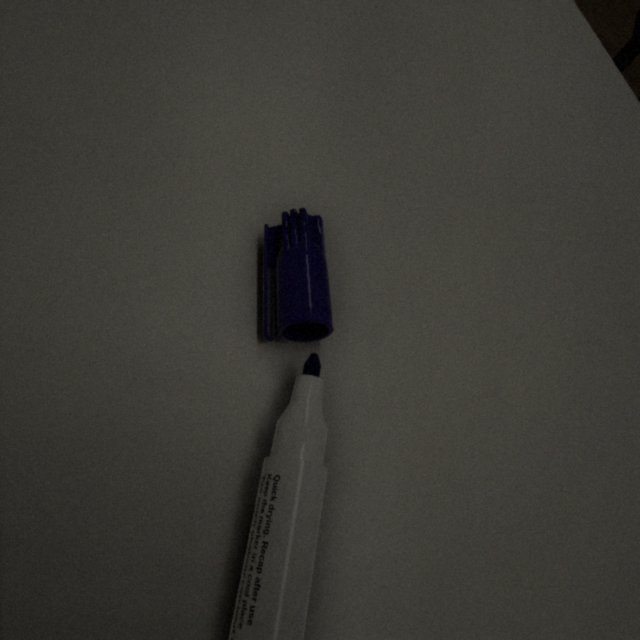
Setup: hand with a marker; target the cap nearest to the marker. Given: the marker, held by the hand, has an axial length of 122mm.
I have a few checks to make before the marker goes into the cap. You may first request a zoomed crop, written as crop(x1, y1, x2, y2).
crop(210, 240, 430, 460)
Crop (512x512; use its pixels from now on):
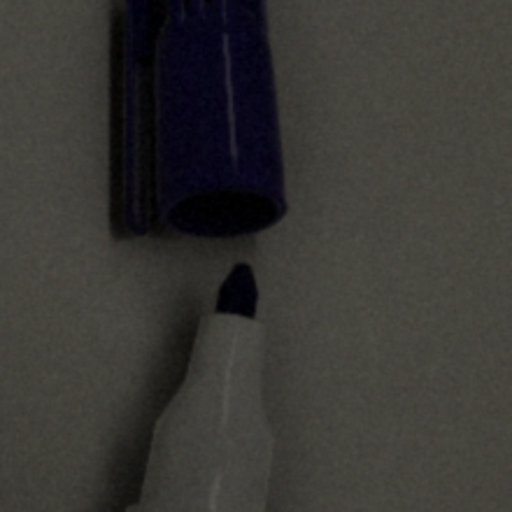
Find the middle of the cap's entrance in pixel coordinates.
x=223, y=214
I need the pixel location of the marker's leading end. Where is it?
x=243, y=263
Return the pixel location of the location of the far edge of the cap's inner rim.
x=224, y=235
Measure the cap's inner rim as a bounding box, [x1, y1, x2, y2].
[168, 190, 277, 235]
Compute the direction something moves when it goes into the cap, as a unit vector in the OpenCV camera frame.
[-0.07, -0.90, 0.43]
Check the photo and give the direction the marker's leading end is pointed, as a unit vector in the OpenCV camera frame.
[0.15, -0.88, 0.45]
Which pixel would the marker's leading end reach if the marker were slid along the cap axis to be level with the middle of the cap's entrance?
x=239, y=193
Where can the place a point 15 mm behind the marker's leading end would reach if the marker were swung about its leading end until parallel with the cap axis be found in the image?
x=252, y=394
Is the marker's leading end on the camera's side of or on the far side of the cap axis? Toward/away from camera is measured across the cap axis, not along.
Camera's side
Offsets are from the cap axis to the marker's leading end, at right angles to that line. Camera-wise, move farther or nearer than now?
Farther
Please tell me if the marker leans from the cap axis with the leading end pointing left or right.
Right
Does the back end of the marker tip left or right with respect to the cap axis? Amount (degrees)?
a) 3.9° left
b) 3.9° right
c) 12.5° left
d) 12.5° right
c
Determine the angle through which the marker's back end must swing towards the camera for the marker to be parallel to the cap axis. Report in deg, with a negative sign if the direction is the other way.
-1.5
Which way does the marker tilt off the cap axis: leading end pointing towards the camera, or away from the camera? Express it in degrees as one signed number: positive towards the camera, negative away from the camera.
-1.5
